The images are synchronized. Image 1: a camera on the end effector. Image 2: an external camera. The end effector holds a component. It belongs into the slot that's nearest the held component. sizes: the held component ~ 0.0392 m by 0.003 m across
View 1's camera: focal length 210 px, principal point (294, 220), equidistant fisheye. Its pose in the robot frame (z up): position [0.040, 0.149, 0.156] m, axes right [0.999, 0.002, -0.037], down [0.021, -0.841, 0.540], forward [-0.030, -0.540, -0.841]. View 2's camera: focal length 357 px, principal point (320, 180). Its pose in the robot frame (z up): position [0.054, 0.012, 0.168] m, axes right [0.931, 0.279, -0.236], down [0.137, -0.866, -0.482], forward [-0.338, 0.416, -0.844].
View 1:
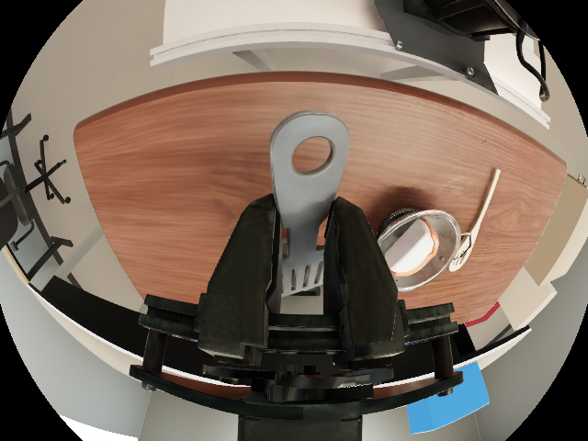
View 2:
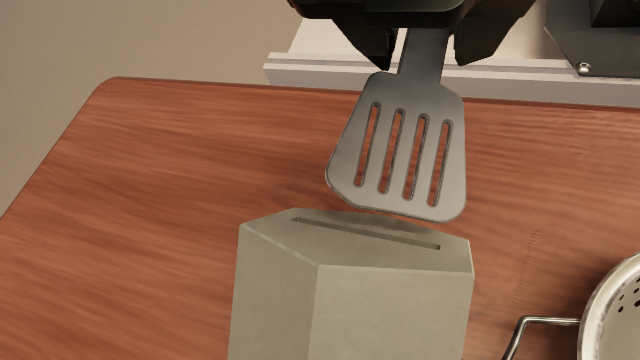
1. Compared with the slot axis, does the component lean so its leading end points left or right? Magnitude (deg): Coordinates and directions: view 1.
2° left

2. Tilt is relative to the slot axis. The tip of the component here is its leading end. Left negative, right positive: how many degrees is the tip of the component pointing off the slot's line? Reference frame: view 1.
-2°

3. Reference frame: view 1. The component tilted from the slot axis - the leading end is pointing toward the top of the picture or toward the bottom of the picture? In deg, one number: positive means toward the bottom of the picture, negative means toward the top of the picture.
19

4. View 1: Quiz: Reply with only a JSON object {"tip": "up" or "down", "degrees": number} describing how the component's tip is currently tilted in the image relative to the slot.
{"tip": "down", "degrees": 19}

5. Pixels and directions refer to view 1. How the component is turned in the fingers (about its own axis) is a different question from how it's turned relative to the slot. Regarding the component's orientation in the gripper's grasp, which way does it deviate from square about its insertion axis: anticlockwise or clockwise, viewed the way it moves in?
Anticlockwise

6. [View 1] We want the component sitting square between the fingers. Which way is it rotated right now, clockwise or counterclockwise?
Right now it's rotated counterclockwise, by 20°.

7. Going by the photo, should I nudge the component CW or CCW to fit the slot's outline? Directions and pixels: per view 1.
Nudge it 20° CW.

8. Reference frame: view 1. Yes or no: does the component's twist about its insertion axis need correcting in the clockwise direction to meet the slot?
Yes
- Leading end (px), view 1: (297, 290)
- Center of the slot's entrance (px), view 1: (286, 290)
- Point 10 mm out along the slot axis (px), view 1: (285, 288)
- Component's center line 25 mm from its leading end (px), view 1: (299, 269)
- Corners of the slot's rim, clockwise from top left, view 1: (253, 283), (320, 286), (320, 296), (252, 293)
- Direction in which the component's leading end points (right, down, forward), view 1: [-0.03, 0.69, 0.72]
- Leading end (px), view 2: (388, 216)
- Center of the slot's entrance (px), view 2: (361, 231)
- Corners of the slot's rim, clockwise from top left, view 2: (288, 220), (297, 216), (440, 244), (439, 250)
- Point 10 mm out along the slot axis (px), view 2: (365, 196)
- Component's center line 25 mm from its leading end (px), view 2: (407, 130)
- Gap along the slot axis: 5.9 mm
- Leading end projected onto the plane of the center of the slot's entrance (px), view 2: (386, 237)
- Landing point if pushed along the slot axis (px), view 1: (297, 291)

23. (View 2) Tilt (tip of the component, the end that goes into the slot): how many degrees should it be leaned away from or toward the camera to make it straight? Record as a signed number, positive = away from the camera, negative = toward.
18°
